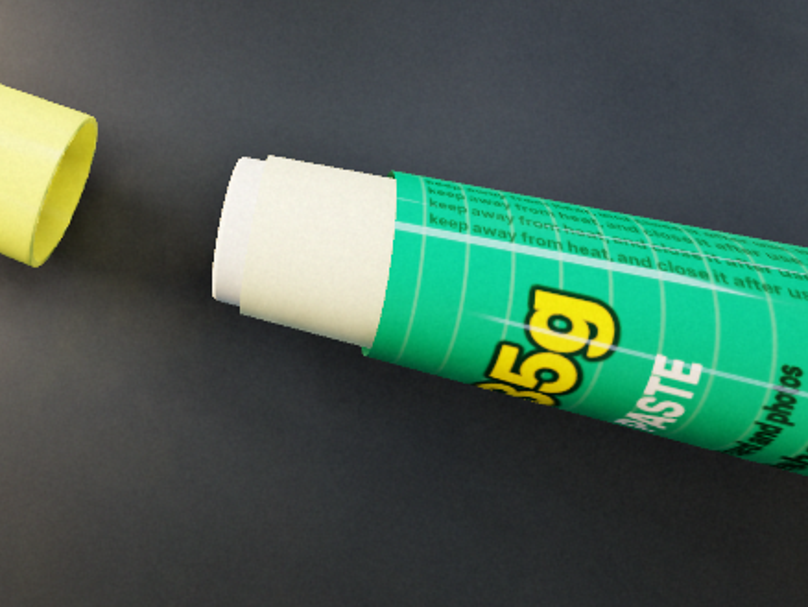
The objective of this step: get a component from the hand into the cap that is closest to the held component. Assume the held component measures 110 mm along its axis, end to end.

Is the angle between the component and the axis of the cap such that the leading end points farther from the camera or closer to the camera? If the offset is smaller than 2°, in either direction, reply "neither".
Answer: Farther
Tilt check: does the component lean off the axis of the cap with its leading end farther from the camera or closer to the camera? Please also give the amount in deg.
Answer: Farther, 9°
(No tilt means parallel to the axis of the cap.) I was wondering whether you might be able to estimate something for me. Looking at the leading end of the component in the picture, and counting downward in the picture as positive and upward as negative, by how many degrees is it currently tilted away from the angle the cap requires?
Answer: +7°
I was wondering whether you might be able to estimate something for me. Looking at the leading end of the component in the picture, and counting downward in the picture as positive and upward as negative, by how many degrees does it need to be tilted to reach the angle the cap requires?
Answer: -7°
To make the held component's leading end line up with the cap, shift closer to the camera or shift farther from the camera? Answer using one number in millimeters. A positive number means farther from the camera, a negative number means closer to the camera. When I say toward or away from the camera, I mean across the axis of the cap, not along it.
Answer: +6.3
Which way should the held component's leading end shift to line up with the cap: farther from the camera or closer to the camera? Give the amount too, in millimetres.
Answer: Farther, 6.3 mm
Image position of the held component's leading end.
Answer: [227, 226]
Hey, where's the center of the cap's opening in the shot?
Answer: [66, 191]
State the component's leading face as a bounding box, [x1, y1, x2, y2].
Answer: [210, 156, 242, 298]
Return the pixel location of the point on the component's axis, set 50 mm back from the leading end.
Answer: [555, 300]
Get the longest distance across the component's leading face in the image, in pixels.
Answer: 145 px
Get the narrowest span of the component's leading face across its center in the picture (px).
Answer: 16 px
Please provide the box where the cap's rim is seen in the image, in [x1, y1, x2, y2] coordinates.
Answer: [33, 123, 94, 261]
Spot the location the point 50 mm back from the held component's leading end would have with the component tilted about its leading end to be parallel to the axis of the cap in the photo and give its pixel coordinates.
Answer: [524, 337]
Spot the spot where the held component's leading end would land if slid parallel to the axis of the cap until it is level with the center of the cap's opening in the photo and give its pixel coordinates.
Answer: [68, 167]
